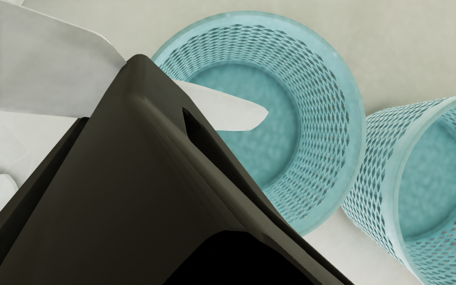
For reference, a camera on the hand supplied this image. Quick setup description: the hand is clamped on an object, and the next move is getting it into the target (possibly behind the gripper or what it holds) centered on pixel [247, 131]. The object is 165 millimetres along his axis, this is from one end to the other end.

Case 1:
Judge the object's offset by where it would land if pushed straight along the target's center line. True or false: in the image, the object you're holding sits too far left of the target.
False
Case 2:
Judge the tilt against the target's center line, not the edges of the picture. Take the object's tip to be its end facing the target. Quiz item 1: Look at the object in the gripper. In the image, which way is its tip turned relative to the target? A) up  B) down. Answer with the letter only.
B
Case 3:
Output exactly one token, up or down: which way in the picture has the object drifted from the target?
up
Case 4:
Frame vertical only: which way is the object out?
Toward the top
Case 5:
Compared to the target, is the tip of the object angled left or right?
Right.
